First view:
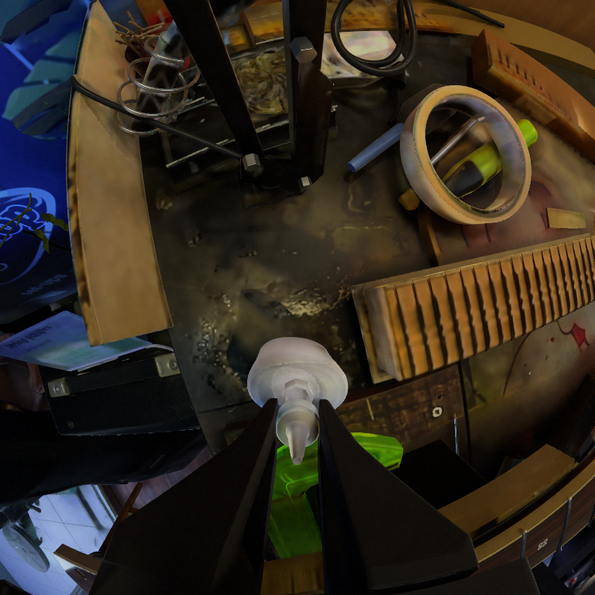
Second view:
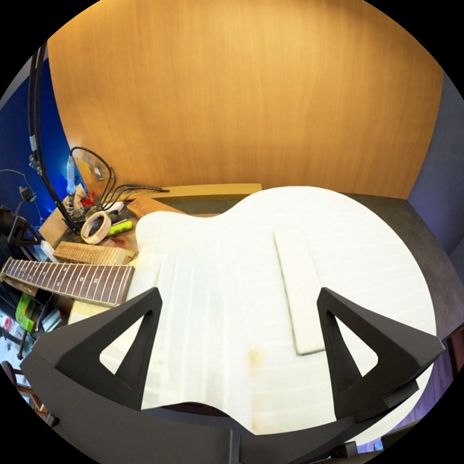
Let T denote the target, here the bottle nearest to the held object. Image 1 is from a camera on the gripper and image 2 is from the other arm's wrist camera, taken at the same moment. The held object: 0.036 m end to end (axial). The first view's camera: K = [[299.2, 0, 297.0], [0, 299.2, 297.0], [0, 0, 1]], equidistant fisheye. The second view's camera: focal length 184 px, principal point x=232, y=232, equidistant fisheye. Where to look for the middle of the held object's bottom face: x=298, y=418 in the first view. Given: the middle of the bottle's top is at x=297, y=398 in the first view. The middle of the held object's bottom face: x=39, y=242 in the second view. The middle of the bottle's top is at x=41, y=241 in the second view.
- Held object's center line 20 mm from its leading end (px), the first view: x=297, y=439
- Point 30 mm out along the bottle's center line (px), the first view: x=299, y=432
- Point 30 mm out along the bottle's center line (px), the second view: x=35, y=233
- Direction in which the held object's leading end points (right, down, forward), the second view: [0.05, 0.75, 0.66]
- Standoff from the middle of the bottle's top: 2.1 mm
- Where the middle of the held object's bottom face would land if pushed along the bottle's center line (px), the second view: x=39, y=243
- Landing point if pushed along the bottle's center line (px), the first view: x=297, y=416

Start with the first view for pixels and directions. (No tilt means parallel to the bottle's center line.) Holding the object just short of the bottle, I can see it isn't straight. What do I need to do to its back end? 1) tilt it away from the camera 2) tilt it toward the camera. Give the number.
1

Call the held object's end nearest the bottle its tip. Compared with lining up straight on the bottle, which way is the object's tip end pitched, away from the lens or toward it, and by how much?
Away from the lens, 3°

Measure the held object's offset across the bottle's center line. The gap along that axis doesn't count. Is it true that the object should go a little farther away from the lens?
No

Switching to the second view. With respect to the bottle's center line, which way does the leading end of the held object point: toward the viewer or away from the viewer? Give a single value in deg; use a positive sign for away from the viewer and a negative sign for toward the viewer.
-2
